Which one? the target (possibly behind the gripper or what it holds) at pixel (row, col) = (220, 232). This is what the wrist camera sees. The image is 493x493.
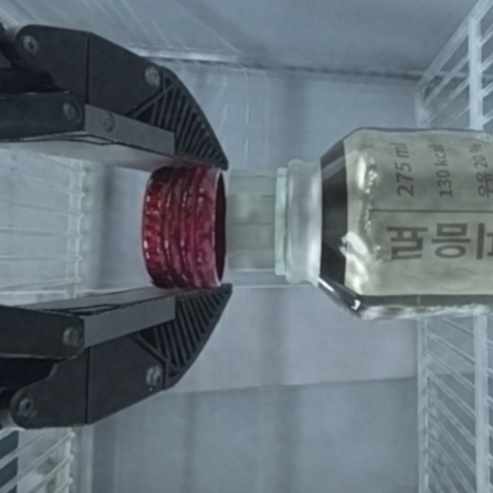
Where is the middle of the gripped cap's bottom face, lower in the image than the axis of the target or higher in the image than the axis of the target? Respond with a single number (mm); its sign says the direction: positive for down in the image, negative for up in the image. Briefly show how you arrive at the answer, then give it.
Leading end at (221, 226), target at (232, 220)
Gap along the axis ≈ 2.6 mm
Pushed straight on, it lands at (230, 226)
Its miss has a component of 6.2 px down in the image
Scale that way ≈ 3.12 px/mm
Offset = 6.2 / 3.12 = 2.0 mm
So: +2.0
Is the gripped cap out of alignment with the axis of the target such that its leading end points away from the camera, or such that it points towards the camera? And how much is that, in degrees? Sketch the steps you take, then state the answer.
Leading end at (221, 226)
10 mm back along its center line: (187, 227)
If it were straight, that would be at (187, 226)
The difference has a component of 0.2 px towards the camera
At about 0.62 px/mm, that's 0.2 / 0.62 = 0.3 mm
Its rear end leans asin(0.3 / 10) = 2° that way, so its leading end points away from the camera
So: 2° away
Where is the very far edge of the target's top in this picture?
(237, 221)
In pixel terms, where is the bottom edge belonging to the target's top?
(231, 272)
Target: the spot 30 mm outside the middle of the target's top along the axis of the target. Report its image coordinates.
(130, 220)
